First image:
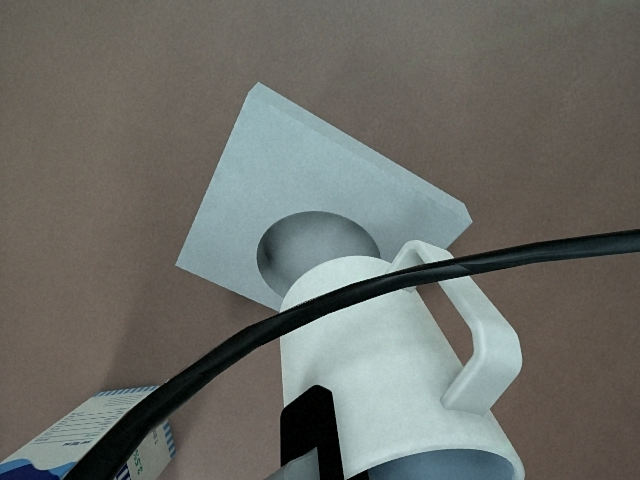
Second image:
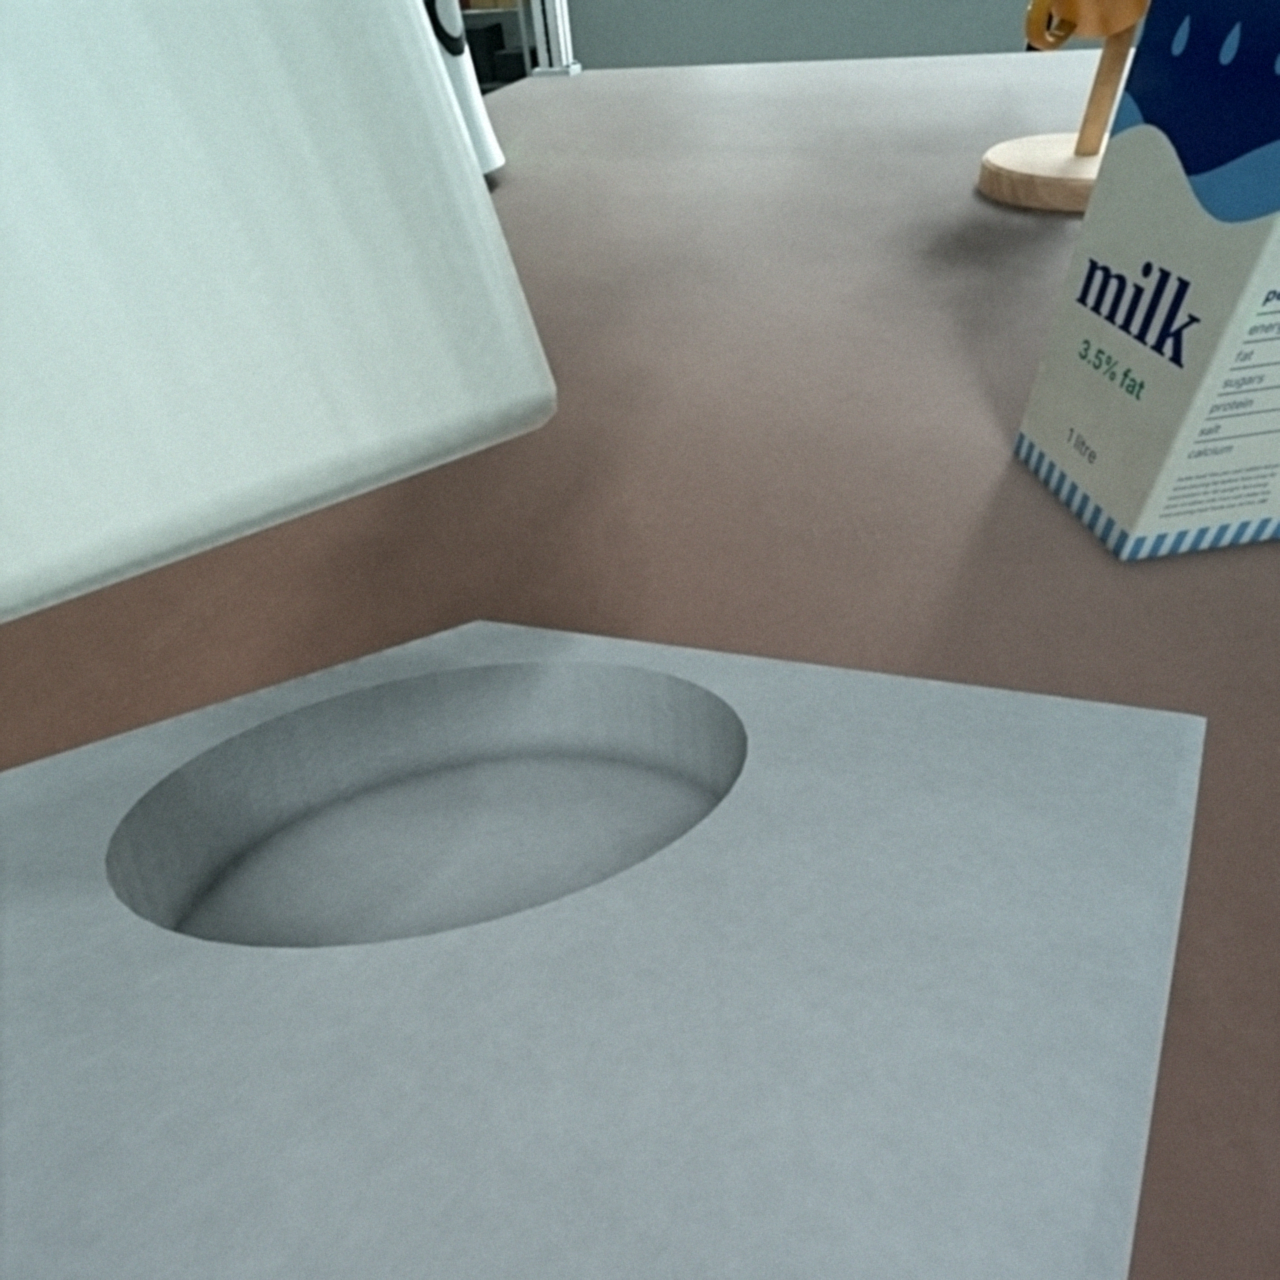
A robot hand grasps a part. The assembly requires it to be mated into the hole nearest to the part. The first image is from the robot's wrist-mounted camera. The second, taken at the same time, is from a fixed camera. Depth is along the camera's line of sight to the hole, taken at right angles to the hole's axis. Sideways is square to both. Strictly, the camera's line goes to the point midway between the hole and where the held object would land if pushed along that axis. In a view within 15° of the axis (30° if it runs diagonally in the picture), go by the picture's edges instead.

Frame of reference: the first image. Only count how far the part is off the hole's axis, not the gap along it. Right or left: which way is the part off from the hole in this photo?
It's off to the right.
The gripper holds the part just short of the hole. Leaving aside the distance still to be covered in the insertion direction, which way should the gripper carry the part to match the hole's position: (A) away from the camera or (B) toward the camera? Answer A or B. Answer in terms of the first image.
B
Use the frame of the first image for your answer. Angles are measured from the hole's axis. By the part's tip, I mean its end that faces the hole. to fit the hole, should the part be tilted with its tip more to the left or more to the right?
right
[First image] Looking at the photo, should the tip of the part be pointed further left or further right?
It should be pointed further right.
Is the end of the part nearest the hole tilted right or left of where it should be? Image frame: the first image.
left
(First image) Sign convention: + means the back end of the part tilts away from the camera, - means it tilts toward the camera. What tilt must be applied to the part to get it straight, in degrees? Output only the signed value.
+5
